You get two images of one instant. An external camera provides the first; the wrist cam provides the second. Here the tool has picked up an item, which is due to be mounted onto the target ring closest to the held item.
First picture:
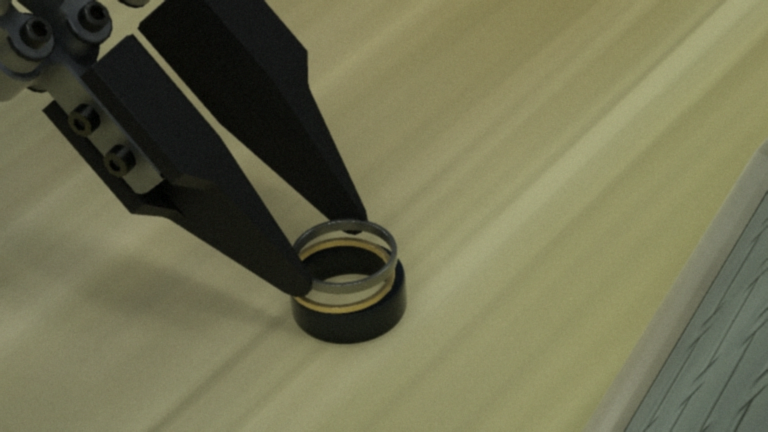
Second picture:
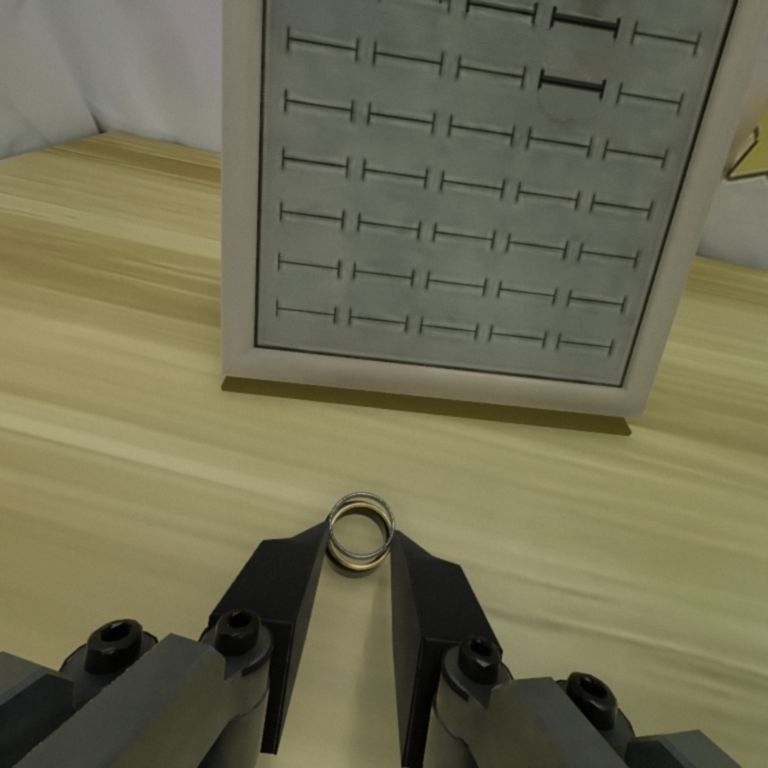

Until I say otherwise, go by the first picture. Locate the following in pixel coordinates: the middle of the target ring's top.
[340, 271]
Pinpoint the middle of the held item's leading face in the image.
[344, 260]
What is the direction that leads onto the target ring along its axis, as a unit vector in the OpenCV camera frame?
[0.06, 0.78, 0.62]
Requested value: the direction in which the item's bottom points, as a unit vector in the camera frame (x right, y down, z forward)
[0.07, 0.79, 0.61]
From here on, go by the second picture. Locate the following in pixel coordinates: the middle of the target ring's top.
[361, 532]
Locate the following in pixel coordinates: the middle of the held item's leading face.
[361, 525]
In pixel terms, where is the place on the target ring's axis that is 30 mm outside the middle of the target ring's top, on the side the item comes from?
[371, 487]
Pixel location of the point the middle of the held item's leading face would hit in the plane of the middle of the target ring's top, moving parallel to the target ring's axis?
[360, 529]
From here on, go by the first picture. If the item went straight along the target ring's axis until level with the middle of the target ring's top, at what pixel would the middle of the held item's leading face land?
[345, 271]
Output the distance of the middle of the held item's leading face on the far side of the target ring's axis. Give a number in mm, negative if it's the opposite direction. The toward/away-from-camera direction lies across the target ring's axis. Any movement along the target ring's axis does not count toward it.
0
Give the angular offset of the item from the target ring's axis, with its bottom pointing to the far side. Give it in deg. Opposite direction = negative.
-1
